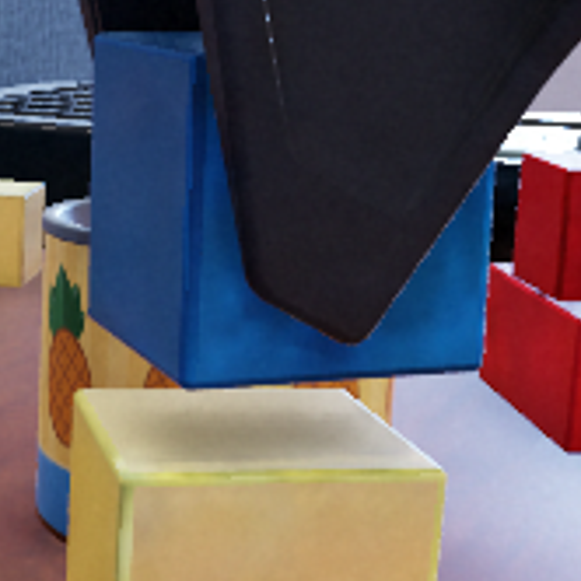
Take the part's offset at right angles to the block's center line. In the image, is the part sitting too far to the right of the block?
Yes
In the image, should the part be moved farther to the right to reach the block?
No
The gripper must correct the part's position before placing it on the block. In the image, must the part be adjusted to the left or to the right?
To the left
